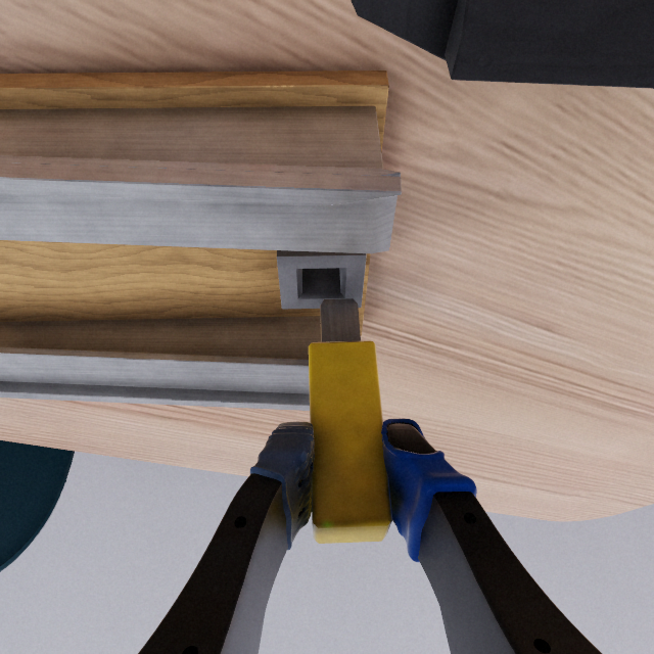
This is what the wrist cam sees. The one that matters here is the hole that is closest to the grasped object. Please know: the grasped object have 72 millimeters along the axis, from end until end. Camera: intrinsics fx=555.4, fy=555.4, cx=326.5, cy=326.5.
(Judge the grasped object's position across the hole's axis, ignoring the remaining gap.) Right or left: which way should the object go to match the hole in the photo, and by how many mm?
Left, 5 mm

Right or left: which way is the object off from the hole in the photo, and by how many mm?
Right, 5 mm

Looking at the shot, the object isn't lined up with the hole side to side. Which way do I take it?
Left

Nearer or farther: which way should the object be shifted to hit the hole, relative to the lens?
Nearer
